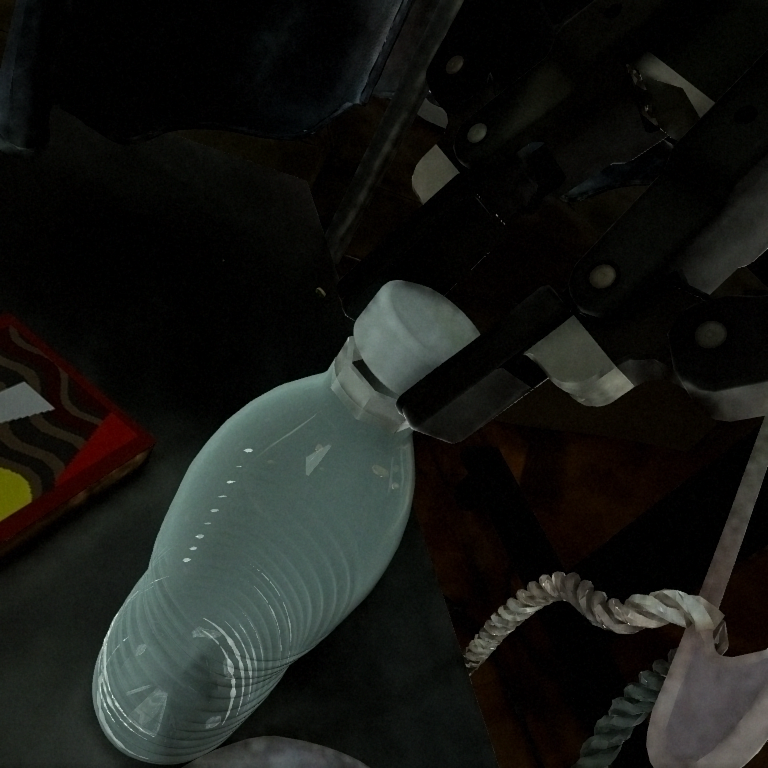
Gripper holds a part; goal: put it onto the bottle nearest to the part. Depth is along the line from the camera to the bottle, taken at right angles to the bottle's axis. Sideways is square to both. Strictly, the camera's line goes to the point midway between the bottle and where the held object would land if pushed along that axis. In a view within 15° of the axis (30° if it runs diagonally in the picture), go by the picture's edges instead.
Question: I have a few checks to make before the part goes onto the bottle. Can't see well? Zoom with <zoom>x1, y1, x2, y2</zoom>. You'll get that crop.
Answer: <zoom>310, 280, 490, 460</zoom>
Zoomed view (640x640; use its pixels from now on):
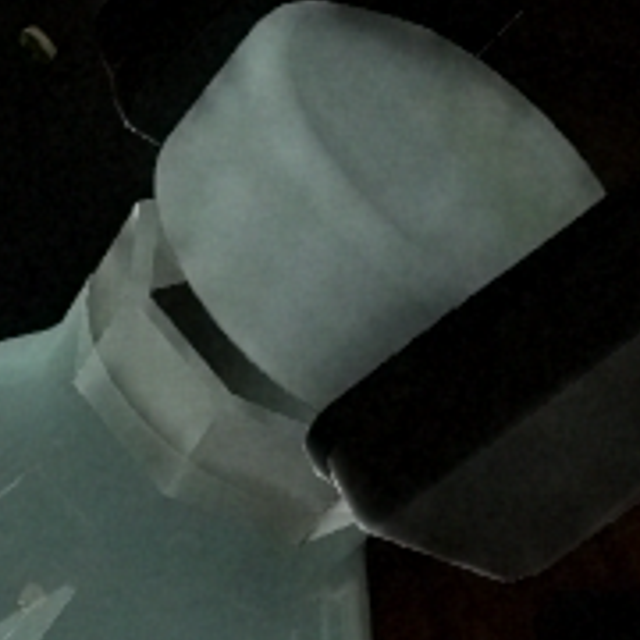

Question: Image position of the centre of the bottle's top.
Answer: (295, 312)

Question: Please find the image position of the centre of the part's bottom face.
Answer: (348, 285)

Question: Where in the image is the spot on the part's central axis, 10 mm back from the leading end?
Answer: (443, 177)

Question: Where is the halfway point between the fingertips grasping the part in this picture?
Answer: (294, 304)

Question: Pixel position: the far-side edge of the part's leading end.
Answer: (407, 197)

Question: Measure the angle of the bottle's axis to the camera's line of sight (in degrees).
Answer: 56°

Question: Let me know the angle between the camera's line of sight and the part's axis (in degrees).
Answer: 61°

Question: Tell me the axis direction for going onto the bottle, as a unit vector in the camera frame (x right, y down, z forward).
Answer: [-0.46, 0.67, 0.58]

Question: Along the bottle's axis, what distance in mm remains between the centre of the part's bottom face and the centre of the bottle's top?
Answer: 3 mm

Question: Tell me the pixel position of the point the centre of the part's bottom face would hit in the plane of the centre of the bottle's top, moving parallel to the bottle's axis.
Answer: (322, 322)

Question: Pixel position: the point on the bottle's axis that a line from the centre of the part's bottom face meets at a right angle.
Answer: (321, 275)

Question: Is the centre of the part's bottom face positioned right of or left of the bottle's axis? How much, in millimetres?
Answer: Right, 2 mm

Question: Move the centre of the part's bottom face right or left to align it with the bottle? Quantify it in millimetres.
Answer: Left, 2 mm

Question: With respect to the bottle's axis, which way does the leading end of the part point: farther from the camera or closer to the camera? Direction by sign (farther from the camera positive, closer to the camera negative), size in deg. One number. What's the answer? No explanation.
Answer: -3

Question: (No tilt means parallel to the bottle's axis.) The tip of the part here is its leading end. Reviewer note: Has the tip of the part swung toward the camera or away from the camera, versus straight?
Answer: The tip has swung 3° toward the camera.

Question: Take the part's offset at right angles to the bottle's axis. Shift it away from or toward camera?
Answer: Toward

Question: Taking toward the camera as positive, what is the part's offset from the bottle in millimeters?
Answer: -1 mm
